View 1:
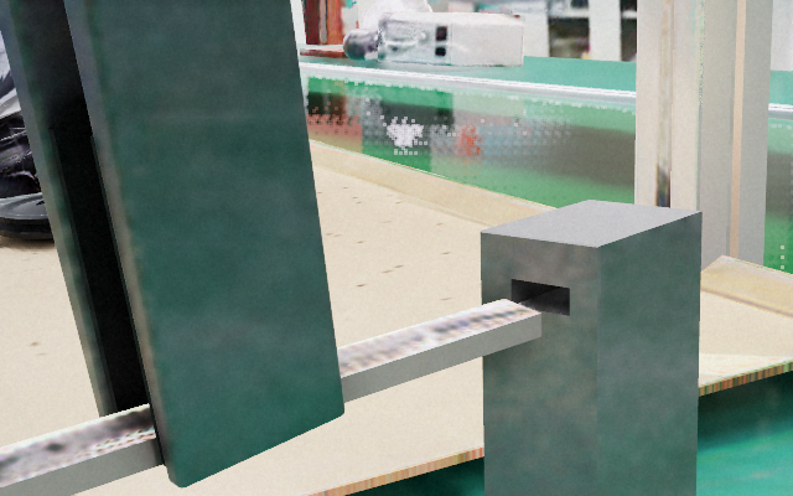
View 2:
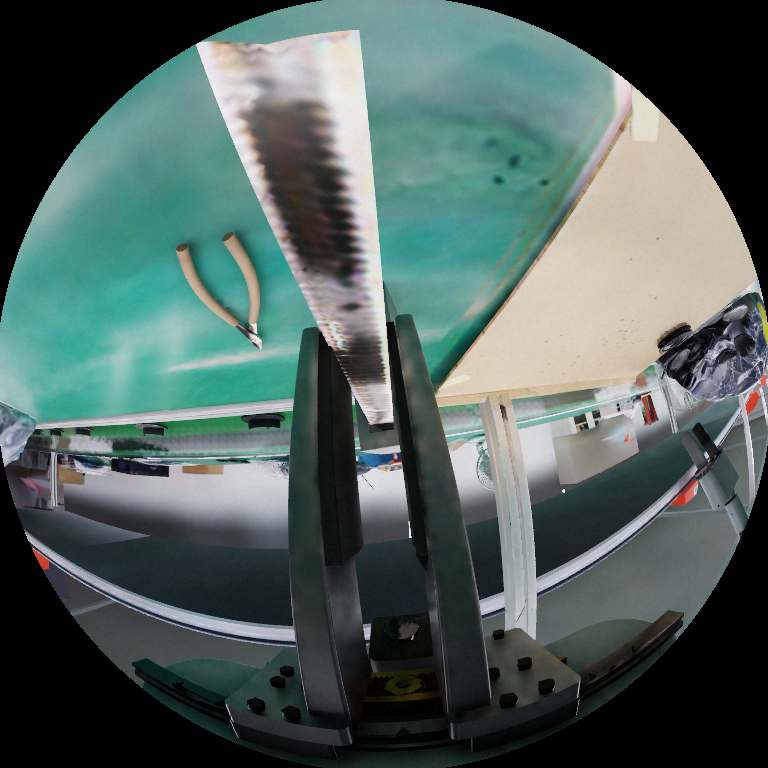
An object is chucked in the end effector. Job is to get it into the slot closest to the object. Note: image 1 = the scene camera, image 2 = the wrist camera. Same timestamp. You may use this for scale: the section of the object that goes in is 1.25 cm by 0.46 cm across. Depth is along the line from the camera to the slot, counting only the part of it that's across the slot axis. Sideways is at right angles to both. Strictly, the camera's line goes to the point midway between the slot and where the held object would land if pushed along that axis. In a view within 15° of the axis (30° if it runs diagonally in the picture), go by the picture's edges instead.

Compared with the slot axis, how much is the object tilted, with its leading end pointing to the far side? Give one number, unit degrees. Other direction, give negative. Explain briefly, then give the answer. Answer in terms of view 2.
Leading end at [381, 418]
50 mm back along its center line: [372, 382]
If it were straight, that would be at [341, 394]
The difference has a component of 19.4 px to the near side
At about 2.68 px/mm, that's 19.4 / 2.68 = 7.2 mm
Its tail end leans asin(7.2 / 50) = 8° that way, so its leading end points to the far side
So: 8
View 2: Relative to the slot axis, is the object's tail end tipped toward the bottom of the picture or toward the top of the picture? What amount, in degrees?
10° up
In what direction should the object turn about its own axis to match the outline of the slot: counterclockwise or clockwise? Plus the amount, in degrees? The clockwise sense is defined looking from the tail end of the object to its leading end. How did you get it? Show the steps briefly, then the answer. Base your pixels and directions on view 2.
Across its leading end, its midline runs from [369, 420] to [393, 417]
Matched to the slot, that would run from [369, 420] to [392, 417]
So it's rolled about 1° clockwise
So: 1° counterclockwise
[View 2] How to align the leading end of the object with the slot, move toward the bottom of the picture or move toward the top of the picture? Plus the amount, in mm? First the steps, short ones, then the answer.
Leading end at [381, 418], slot at [380, 426]
Gap along the axis ≈ 2.7 mm
Pushed straight in, it lands at [382, 419]
Its miss has a component of 6.9 px toward the top of the picture
Scale that way ≈ 1.92 px/mm
Offset = 6.9 / 1.92 = 3.6 mm
So: 3.6 mm down
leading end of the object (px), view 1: [525, 316]
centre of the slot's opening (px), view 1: [539, 297]
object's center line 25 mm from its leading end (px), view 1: [422, 348]
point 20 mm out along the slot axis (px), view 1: [477, 320]
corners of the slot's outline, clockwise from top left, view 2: [368, 423], [392, 418], [394, 429], [369, 433]
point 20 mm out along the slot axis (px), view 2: [368, 420]
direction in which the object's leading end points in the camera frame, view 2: [0.05, 0.36, 0.93]
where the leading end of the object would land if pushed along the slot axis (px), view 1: [533, 313]
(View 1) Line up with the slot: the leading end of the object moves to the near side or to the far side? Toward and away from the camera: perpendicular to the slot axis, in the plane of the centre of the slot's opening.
near side
